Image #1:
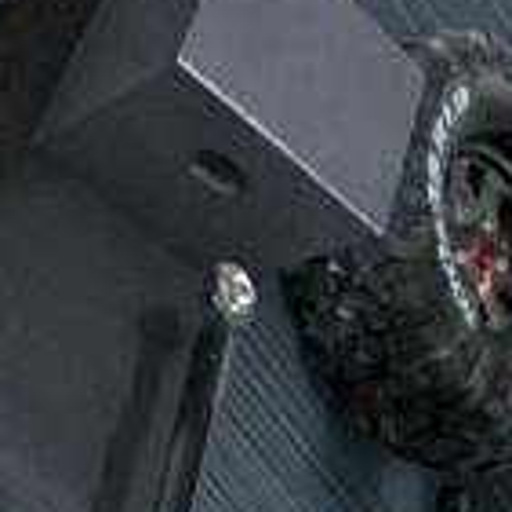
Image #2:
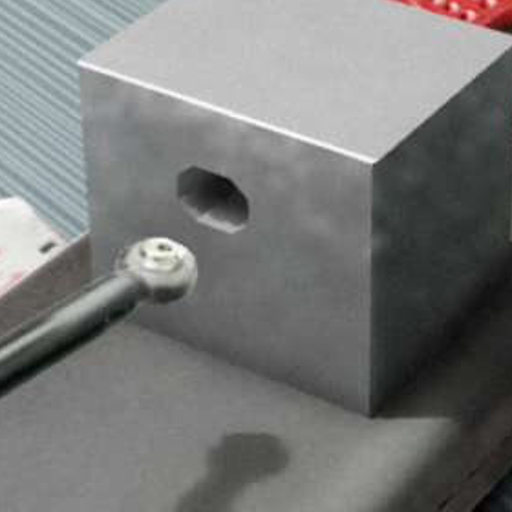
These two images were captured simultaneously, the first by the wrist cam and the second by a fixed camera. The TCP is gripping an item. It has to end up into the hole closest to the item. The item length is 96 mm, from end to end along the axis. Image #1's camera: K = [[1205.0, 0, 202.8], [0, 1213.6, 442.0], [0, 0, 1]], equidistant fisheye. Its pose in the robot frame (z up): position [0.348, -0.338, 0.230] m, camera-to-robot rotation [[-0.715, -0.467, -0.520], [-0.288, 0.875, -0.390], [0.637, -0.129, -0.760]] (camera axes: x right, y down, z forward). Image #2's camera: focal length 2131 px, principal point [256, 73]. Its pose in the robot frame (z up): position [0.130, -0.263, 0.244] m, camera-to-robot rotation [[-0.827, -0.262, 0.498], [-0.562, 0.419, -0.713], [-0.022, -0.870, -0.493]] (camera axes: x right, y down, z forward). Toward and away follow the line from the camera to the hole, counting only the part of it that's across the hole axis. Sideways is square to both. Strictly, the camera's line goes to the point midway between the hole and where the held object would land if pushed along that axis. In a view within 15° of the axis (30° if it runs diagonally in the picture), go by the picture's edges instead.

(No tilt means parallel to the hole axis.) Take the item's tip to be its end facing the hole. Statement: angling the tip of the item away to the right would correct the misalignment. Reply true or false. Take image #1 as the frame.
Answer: true
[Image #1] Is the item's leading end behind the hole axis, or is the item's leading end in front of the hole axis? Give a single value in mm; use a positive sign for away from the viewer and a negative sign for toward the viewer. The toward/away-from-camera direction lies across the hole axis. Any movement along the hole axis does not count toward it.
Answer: 1.2
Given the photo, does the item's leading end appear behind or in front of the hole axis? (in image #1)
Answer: Behind
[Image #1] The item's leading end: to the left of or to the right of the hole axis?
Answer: Right
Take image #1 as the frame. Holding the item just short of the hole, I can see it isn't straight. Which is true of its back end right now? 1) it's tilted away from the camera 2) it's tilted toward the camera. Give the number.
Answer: 2
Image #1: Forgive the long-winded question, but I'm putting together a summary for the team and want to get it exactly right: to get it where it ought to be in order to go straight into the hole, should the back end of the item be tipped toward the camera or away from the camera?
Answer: Away
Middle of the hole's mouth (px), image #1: [219, 172]
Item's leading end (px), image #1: [230, 271]
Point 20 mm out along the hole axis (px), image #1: [182, 275]
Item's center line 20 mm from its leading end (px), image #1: [205, 379]
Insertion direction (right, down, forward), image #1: [0.29, -0.87, 0.39]
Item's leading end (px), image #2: [179, 257]
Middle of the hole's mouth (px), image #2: [212, 199]
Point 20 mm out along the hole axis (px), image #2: [118, 274]
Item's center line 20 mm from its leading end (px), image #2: [78, 320]
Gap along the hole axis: 15.8 mm
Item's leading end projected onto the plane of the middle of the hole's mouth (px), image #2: [252, 197]
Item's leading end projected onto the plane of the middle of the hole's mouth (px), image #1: [258, 191]
